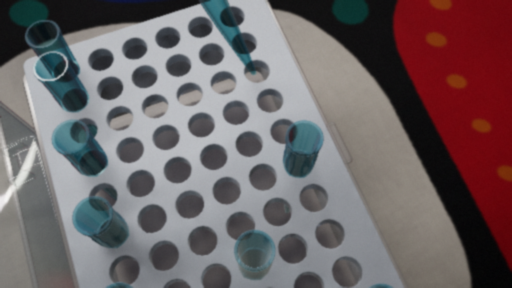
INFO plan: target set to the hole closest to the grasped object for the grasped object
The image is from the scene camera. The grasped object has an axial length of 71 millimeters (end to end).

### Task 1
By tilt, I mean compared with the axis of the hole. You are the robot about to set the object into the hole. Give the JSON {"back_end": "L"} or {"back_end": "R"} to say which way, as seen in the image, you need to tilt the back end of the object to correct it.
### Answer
{"back_end": "R"}
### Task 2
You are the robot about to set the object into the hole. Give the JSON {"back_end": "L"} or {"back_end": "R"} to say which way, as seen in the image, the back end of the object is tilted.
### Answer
{"back_end": "L"}
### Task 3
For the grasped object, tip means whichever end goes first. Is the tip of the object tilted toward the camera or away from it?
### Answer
toward
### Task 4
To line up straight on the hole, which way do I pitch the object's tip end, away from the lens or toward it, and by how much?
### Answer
Away from the lens, 4°
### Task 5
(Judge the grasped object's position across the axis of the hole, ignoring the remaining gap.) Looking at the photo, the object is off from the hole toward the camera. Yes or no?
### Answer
Yes
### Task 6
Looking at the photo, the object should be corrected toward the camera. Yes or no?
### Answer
No
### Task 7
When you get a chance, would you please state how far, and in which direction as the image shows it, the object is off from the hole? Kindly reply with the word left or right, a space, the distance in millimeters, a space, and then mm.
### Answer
left 0.9 mm
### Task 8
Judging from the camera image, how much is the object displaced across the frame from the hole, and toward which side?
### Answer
0.9 mm toward the left
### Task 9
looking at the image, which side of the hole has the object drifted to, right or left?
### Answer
left
